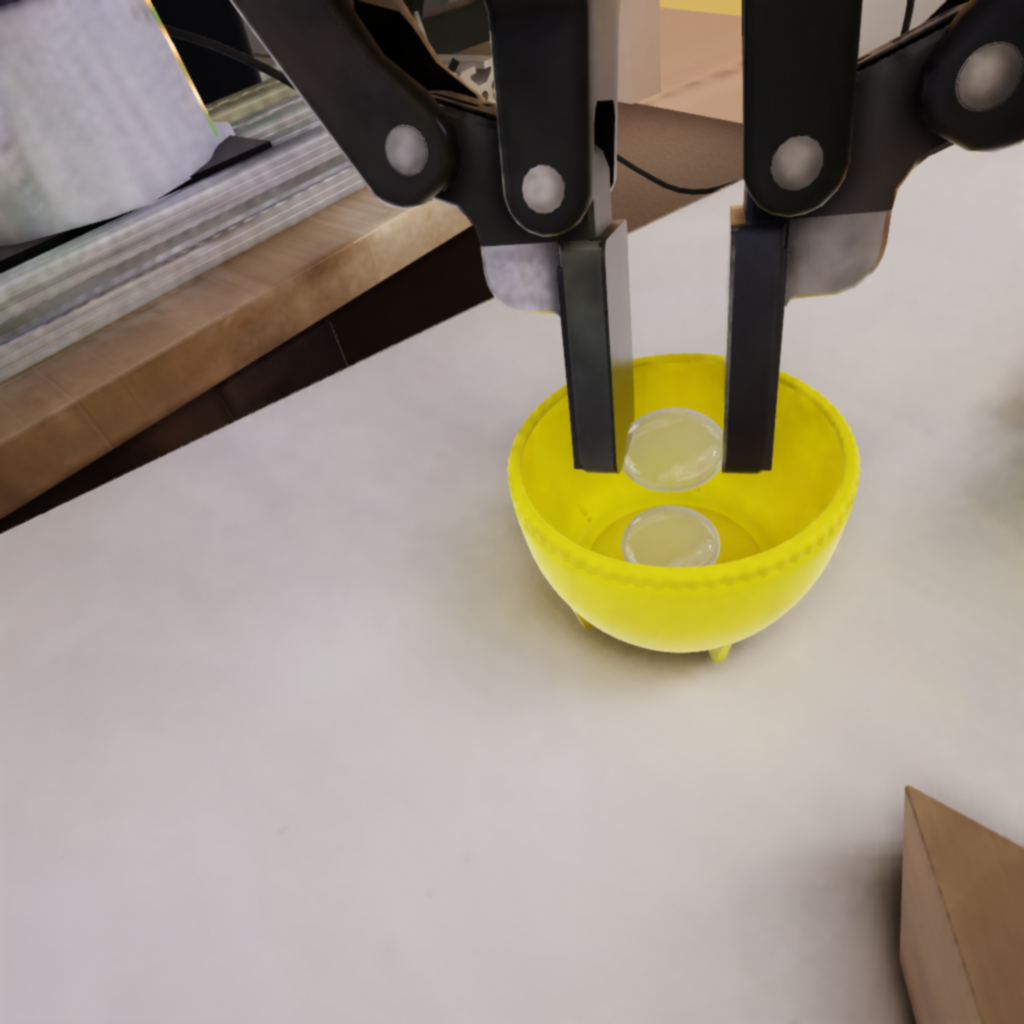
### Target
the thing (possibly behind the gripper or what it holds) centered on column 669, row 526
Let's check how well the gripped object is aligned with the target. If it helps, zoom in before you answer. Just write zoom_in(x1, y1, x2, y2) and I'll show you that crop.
zoom_in(590, 400, 820, 630)
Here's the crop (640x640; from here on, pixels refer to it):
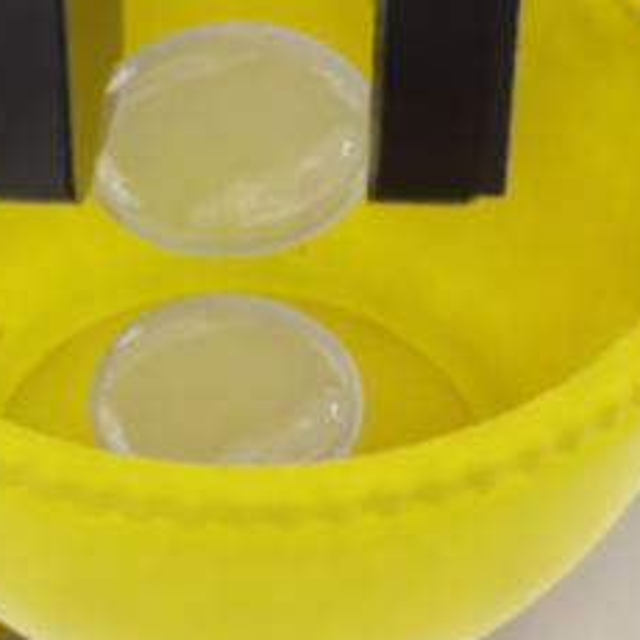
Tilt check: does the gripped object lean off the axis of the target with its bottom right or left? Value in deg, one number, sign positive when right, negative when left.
0
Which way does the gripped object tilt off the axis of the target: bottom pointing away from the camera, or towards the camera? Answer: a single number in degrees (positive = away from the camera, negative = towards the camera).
-1
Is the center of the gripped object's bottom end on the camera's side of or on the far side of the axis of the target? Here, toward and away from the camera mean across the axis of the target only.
Camera's side
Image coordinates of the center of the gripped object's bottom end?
[225, 166]
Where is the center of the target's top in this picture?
[222, 353]
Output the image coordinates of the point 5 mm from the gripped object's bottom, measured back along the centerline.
[225, 105]
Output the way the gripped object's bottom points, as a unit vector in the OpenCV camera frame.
[0.17, 0.71, 0.68]
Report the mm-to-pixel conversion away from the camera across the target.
10.1
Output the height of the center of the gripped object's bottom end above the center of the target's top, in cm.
2.0 cm
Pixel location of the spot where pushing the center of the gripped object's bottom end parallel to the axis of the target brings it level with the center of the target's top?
[228, 369]
